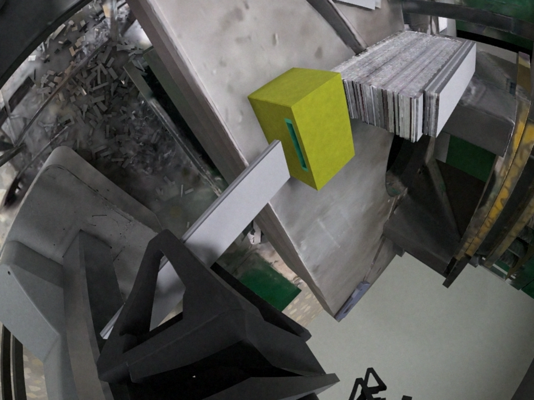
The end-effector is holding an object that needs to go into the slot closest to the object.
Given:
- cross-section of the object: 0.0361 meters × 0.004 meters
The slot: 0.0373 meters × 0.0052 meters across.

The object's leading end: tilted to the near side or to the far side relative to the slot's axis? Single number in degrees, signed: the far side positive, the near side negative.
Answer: 3

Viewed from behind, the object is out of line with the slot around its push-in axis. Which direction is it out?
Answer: Clockwise

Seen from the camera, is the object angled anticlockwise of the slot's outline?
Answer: No

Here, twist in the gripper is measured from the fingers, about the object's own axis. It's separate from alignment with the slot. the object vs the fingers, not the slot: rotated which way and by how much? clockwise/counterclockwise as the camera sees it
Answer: clockwise, 14°

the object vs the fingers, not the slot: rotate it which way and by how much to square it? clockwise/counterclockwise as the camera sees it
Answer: counterclockwise, 14°

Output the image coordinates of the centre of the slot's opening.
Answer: (297, 146)

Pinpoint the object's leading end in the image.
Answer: (283, 159)

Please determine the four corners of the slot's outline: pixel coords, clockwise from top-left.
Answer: (286, 121), (291, 123), (307, 168), (301, 166)

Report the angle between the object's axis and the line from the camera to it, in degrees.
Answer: 65

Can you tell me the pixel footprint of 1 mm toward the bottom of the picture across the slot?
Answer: 1.6

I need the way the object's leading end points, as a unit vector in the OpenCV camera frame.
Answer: [0.64, -0.72, 0.26]

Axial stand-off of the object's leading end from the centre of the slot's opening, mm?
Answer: 11.2 mm

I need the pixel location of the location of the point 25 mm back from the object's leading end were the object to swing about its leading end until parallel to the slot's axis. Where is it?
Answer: (254, 184)

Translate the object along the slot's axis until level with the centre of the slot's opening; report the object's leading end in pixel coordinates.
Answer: (295, 149)
